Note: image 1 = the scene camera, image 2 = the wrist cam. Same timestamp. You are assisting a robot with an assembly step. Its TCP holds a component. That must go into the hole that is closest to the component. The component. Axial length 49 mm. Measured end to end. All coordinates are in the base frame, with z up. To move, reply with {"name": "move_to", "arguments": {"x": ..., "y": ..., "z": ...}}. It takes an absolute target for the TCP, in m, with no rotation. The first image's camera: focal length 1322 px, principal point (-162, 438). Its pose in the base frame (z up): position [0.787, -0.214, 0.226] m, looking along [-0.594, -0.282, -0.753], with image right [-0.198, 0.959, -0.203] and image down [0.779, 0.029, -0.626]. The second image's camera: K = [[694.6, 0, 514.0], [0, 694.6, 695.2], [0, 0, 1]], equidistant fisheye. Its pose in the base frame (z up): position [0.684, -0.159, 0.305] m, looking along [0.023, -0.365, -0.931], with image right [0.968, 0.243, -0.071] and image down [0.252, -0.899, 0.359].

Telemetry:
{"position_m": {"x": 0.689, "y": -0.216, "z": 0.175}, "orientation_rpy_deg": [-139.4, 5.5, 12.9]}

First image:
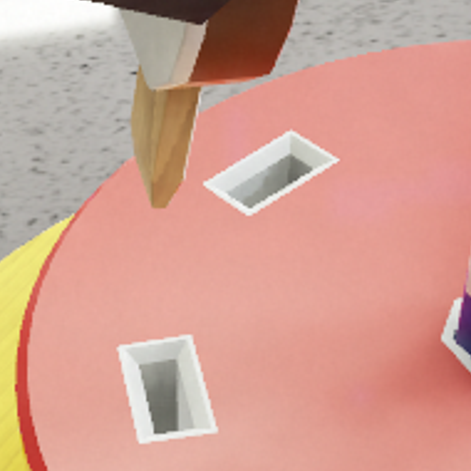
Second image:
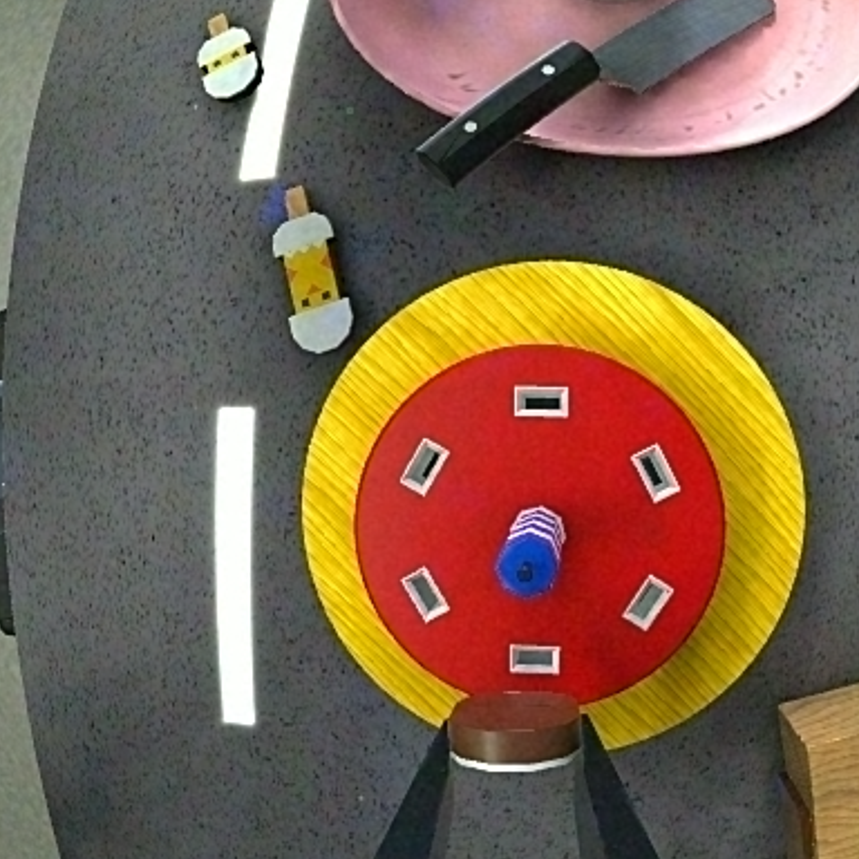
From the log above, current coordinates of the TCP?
{"x": 0.689, "y": -0.216, "z": 0.175}
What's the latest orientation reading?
[-139.4, 5.5, 12.9]
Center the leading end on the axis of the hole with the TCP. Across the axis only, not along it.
{"name": "move_to", "arguments": {"x": 0.691, "y": -0.215, "z": 0.175}}
